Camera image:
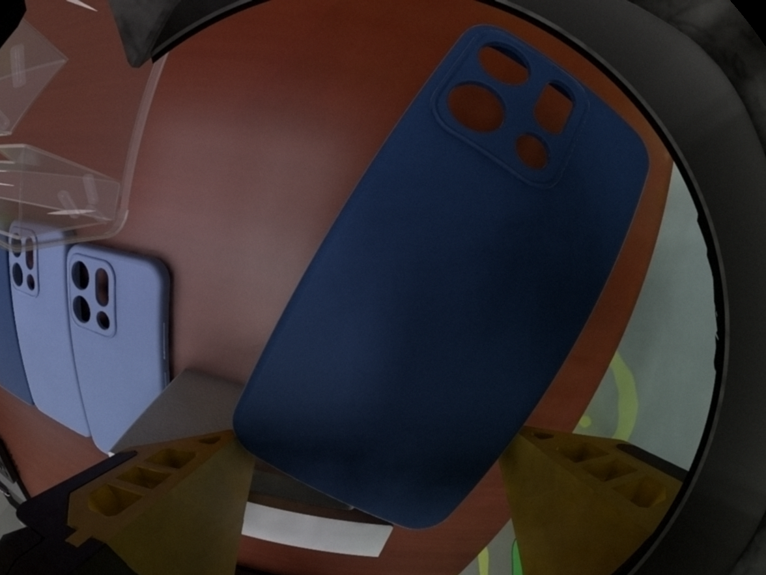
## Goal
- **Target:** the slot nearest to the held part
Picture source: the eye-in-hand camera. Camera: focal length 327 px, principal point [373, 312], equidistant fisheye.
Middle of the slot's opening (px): [255, 480]
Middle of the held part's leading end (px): [330, 489]
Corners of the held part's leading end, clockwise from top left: [247, 433], [412, 515], [415, 534], [236, 448]
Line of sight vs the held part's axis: 53 degrees
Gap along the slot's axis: 16 mm
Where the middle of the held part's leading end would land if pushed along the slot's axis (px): [323, 517]

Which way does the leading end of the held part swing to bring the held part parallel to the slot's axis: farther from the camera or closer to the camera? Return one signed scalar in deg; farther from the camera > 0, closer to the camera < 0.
7

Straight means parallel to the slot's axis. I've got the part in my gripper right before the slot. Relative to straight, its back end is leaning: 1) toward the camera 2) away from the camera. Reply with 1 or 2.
2

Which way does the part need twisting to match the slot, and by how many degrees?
Counterclockwise, 6°

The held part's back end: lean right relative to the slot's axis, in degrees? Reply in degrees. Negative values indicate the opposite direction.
19

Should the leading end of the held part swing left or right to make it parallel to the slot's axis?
Right

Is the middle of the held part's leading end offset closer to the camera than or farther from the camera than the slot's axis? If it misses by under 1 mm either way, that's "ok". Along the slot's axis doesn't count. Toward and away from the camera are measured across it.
Closer

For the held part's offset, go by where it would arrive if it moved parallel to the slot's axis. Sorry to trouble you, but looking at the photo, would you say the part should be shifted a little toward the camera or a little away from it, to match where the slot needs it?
away
